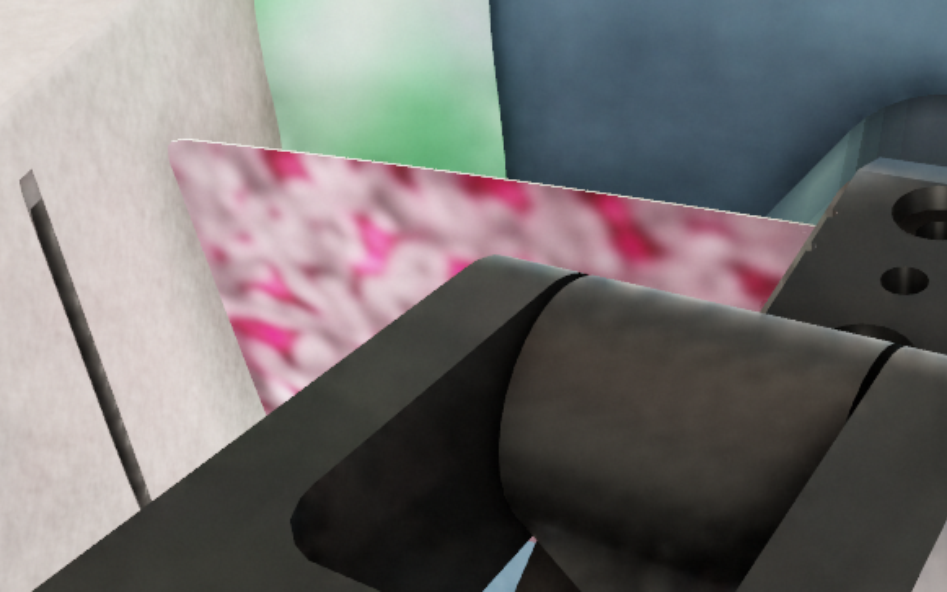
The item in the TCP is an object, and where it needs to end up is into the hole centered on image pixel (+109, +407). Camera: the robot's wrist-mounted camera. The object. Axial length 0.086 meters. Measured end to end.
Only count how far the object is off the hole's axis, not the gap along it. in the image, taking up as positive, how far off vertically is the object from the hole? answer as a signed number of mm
+12.5 mm

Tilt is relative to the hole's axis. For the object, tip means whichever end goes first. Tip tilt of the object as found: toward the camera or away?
As found, the tip is tilted 9.6° away from the camera.

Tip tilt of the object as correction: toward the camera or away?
As correction, the tip should be tilted 9.6° toward the camera.

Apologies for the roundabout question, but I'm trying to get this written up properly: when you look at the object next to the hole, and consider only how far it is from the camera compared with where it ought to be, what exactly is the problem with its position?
It's too far from the camera
